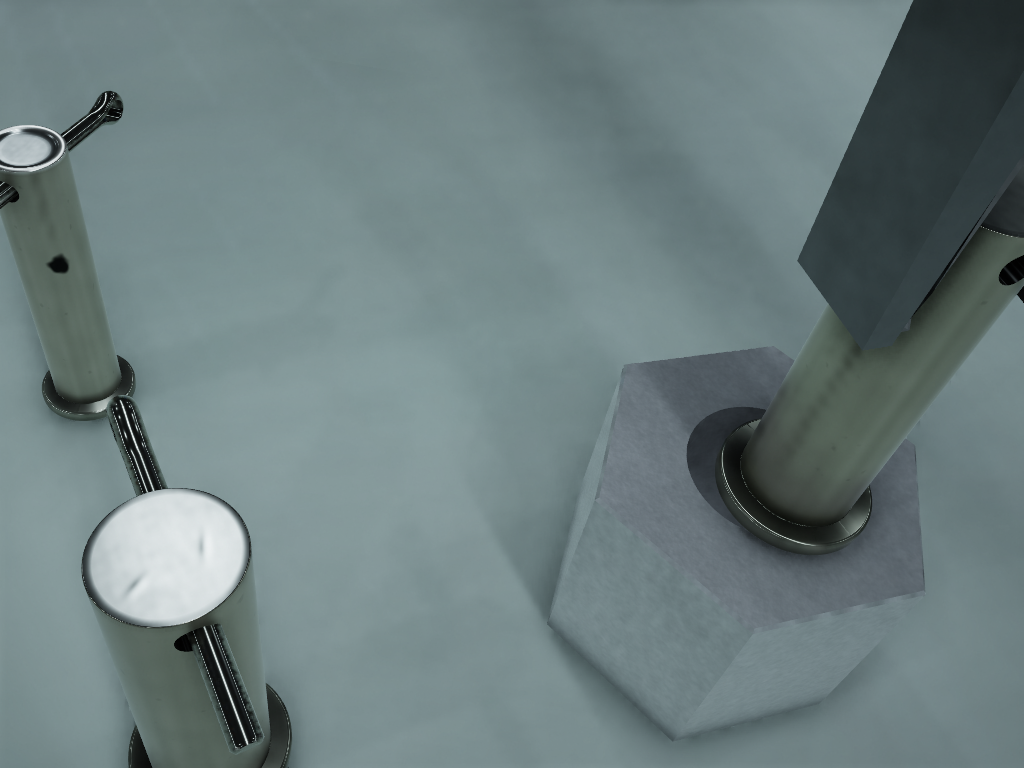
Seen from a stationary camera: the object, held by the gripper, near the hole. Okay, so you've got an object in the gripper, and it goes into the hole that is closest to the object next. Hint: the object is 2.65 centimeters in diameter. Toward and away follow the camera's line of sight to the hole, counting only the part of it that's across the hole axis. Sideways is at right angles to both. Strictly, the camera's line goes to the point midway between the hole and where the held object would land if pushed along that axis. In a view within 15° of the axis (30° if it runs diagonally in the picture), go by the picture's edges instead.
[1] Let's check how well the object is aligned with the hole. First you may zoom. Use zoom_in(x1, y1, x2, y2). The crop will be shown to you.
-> zoom_in(560, 290, 950, 680)
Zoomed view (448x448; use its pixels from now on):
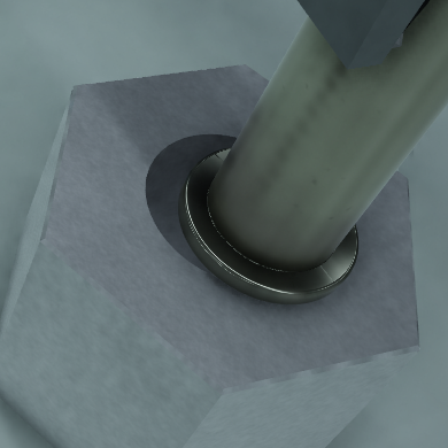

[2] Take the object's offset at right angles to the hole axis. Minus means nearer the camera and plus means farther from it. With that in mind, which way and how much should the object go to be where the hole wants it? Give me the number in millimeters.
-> +1.4 mm

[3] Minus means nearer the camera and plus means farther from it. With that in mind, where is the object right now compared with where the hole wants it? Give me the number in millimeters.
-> -1.4 mm

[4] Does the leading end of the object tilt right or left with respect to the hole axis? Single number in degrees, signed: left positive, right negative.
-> 1

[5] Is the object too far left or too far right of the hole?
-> right

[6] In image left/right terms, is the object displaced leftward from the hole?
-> No
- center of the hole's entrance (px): [235, 206]
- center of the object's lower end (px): [263, 228]
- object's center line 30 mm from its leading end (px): [351, 96]
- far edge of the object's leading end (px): [296, 174]
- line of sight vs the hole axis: 43 degrees
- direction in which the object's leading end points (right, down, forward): [-0.16, 0.64, 0.75]
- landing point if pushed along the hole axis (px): [262, 230]
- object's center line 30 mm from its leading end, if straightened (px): [349, 94]
